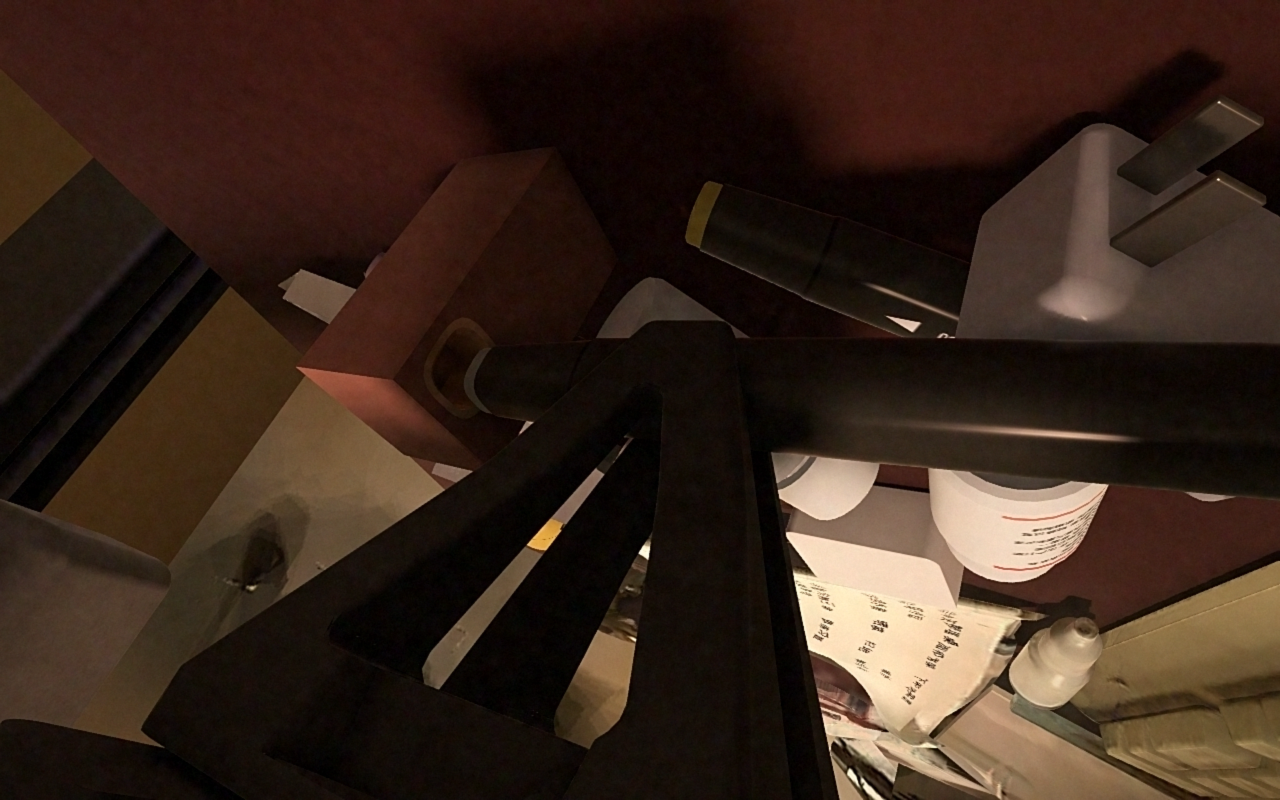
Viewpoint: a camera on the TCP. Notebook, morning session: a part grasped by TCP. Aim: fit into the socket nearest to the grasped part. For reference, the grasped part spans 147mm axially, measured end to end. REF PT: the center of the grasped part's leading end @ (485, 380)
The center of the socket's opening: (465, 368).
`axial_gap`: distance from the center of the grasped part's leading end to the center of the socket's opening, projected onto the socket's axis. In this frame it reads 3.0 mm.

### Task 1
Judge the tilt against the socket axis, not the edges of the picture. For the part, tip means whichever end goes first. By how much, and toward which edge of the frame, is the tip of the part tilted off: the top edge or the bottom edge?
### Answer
2.9° toward the bottom edge

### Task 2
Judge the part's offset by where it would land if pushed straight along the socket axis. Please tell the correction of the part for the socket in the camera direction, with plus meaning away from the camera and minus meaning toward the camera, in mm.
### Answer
-3 mm

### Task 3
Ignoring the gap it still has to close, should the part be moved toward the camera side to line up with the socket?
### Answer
Yes

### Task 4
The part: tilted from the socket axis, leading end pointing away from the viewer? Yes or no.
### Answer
No
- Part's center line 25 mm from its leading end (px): (594, 386)
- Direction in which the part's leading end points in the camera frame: [-0.87, -0.06, 0.50]
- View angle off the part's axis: 46.8°
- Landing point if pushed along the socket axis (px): (474, 379)
